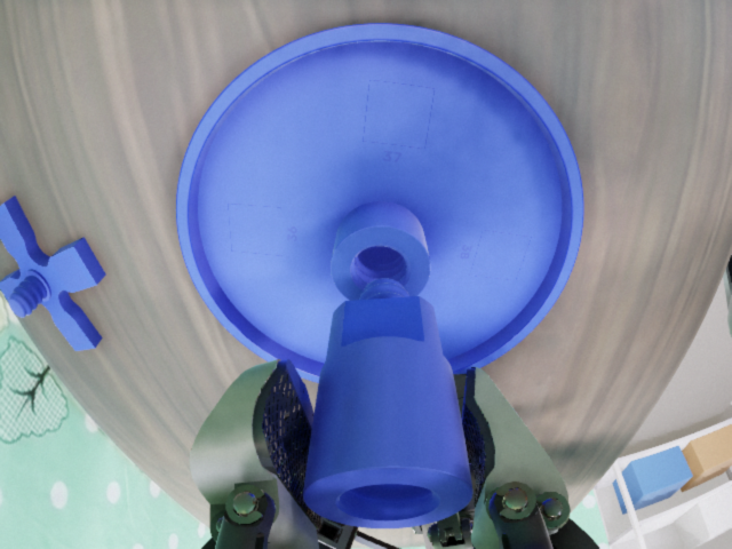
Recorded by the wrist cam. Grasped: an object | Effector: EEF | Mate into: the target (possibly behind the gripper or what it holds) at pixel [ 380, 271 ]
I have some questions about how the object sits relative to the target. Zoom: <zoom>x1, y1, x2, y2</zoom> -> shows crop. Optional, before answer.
<zoom>230, 170, 490, 430</zoom>
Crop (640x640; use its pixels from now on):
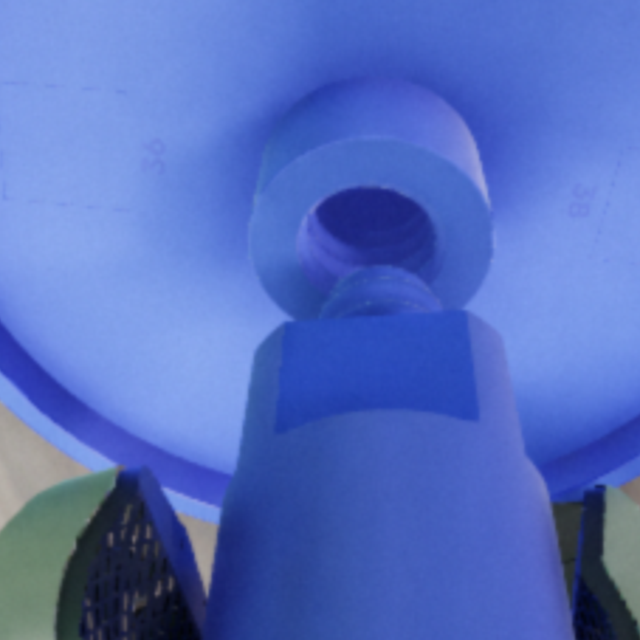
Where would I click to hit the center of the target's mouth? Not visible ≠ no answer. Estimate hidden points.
[371, 249]
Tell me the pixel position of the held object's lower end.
[381, 303]
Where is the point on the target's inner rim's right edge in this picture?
[445, 248]
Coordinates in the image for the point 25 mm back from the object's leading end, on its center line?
[383, 402]
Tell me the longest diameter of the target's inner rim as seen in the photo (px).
147
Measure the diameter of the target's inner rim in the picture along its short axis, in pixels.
122
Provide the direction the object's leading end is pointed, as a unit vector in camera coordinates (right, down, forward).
[0.02, -0.55, 0.84]
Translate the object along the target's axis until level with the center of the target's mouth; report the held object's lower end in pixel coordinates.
[380, 274]
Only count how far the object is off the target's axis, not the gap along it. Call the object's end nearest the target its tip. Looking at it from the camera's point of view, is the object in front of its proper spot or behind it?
behind
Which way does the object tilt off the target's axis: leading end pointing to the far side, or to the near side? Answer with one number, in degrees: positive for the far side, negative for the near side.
1
